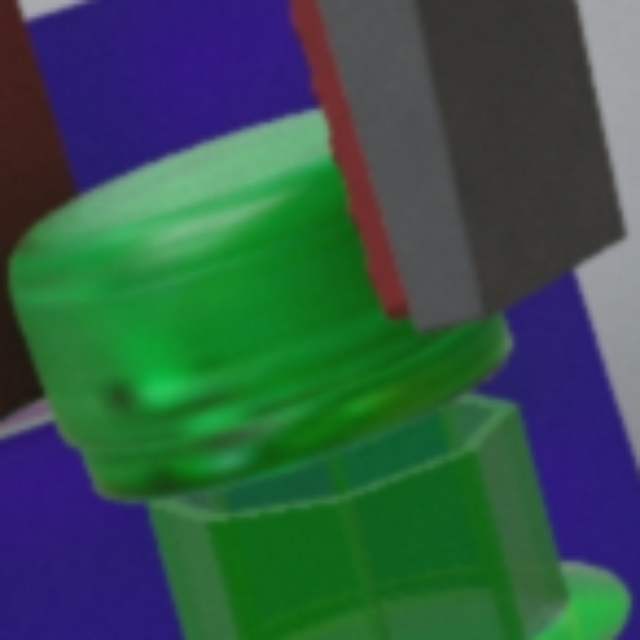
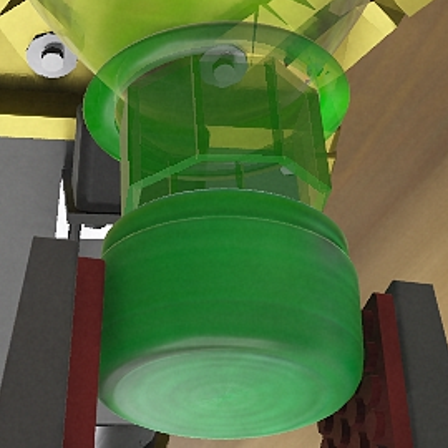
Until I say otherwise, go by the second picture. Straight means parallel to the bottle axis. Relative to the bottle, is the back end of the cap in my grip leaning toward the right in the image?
No
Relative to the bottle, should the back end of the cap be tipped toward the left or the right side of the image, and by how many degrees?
Toward the right side, 4 degrees
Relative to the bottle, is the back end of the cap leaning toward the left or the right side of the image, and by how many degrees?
Toward the left side, 4 degrees
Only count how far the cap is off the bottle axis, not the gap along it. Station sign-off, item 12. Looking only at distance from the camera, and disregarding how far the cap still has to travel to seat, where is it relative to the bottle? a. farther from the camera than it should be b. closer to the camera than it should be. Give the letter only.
a
